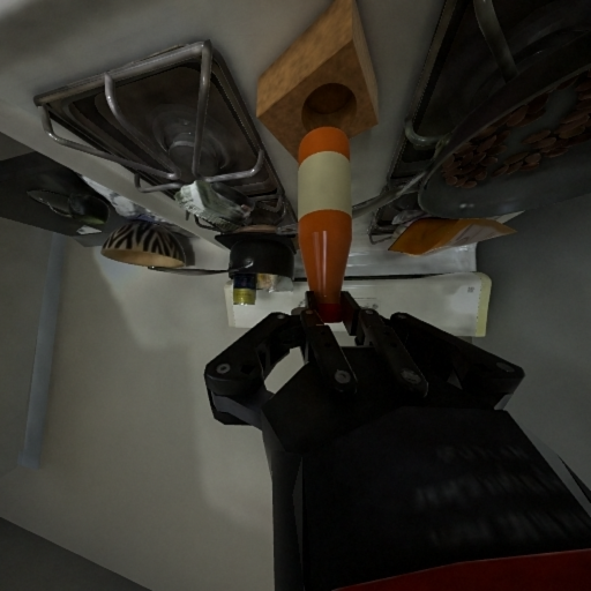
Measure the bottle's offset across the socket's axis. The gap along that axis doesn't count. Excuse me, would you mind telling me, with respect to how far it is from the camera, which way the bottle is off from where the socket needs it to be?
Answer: Too far from the camera

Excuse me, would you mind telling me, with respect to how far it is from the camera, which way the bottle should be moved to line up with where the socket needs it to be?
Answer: Nearer the camera

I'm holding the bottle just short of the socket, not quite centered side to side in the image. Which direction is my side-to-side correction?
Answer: Rightward.

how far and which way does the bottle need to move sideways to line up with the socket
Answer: 4.6 mm right

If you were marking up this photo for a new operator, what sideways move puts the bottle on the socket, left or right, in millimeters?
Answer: Right, 4.6 mm
